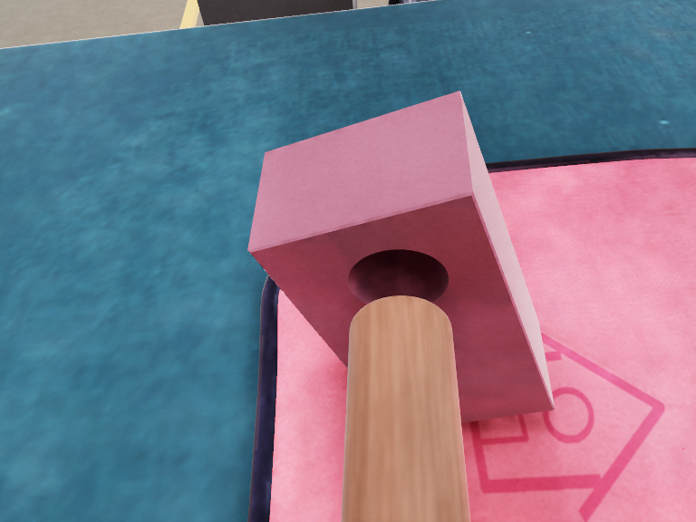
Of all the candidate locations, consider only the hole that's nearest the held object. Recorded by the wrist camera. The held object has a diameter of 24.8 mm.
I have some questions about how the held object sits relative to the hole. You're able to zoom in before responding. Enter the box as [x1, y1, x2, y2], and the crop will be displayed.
[250, 90, 650, 490]
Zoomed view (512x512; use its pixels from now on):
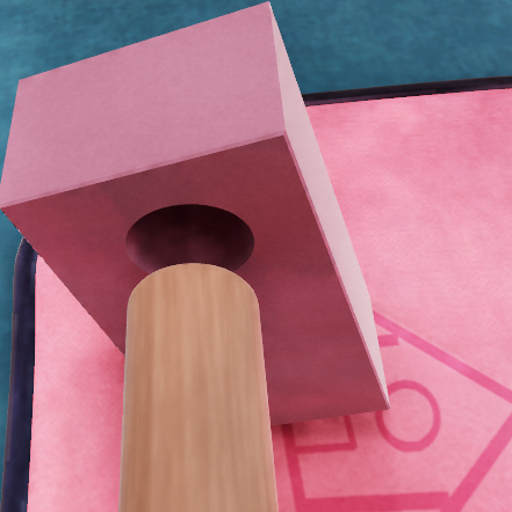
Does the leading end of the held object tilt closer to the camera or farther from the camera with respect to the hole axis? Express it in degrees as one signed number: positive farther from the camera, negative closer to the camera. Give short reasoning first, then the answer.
Leading end at (192, 298)
30 mm back along its center line: (196, 441)
If it were straight, that would be at (195, 447)
The difference has a component of 5.9 px closer to the camera
At about 2.44 px/mm, that's 5.9 / 2.44 = 2.4 mm
Its tail end leans asin(2.4 / 30) = 5° that way, so its leading end points farther from the camera
Final answer: 5
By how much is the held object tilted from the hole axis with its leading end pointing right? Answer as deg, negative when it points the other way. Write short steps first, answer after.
Leading end at (192, 298)
30 mm back along its center line: (196, 441)
If it were straight, that would be at (195, 447)
The difference has a component of 0.8 px right
At about 5.98 px/mm, that's 0.8 / 5.98 = 0.1 mm
Its tail end leans asin(0.1 / 30) = 0° that way
Final answer: 0
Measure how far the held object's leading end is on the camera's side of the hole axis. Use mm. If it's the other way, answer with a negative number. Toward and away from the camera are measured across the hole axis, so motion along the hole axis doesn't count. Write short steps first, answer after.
Leading end at (192, 298), hole at (189, 245)
Gap along the axis ≈ 12.4 mm
Pushed straight in, it lands at (191, 247)
Its miss has a component of 1.6 px farther from the camera
Scale that way ≈ 2.97 px/mm
Offset = 1.6 / 2.97 = 0.5 mm
Final answer: -0.5
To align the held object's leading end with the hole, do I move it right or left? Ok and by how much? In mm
left, 0.4 mm
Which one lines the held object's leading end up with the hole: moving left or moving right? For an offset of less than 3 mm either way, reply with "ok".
ok
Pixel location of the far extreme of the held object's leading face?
(193, 334)
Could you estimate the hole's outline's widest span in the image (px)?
130 px
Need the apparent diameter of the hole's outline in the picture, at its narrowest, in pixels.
77 px
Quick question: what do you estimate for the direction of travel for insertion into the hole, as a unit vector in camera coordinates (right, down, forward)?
[0.04, -0.78, 0.63]
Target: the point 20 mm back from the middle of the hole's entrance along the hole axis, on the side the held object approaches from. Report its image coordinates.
(190, 331)
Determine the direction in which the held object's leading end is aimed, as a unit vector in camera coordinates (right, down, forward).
[0.04, -0.72, 0.69]
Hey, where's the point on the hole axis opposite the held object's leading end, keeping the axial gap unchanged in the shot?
(190, 297)
